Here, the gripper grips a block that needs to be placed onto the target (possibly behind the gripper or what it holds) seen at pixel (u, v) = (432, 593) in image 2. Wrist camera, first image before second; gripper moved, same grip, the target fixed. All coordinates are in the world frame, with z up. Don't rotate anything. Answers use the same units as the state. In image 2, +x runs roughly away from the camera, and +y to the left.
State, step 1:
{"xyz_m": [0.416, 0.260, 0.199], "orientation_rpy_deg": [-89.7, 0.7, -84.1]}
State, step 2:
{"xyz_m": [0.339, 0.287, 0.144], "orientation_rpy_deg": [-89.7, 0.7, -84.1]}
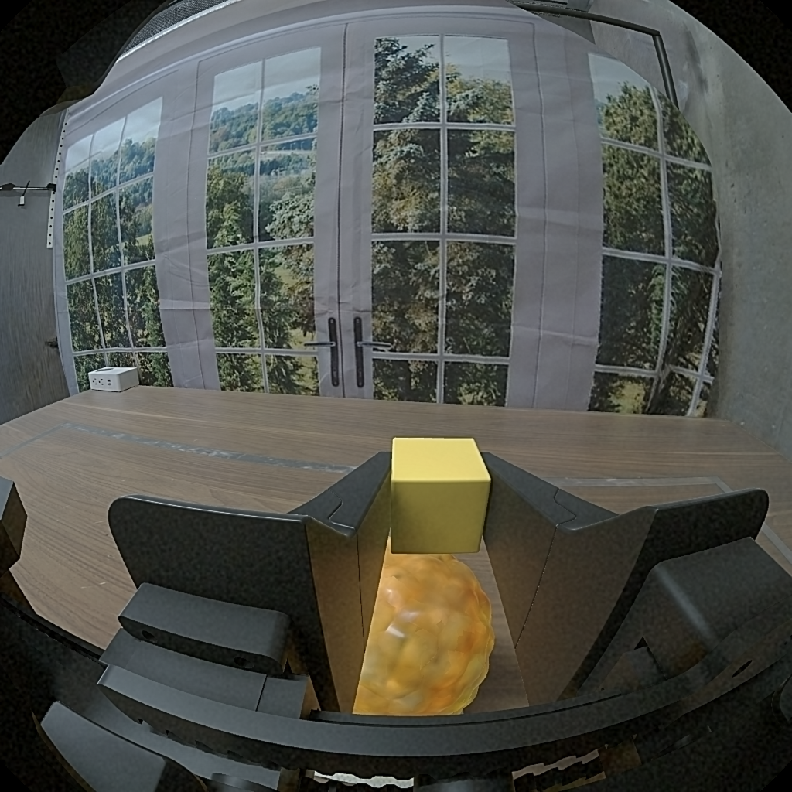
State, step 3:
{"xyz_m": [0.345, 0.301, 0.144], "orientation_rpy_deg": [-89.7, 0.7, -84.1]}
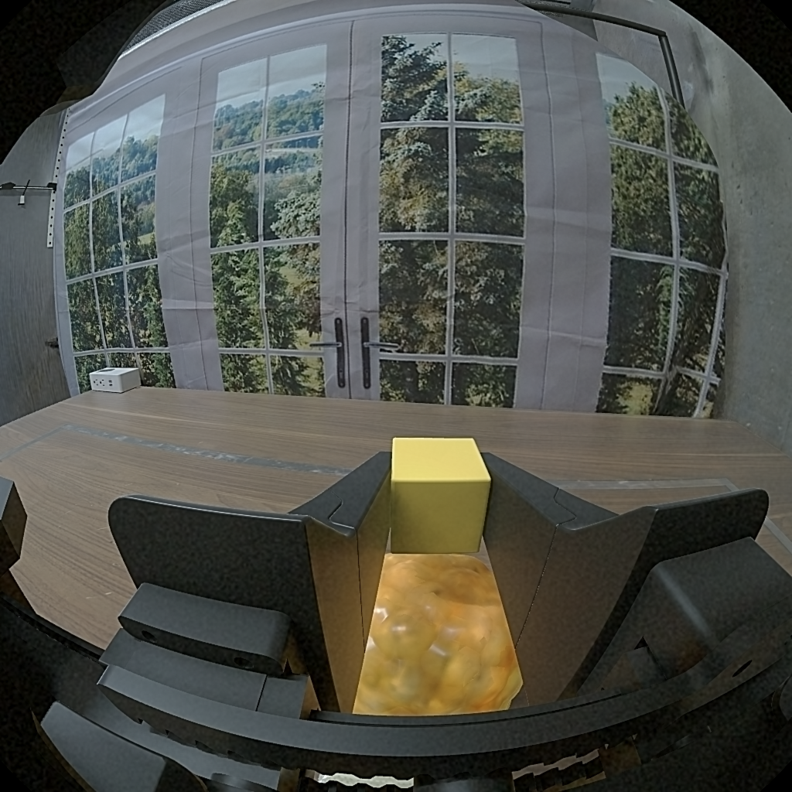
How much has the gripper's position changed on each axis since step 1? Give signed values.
[-0.071, 0.041, -0.055]
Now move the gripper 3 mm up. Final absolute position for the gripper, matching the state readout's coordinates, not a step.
[0.345, 0.301, 0.147]
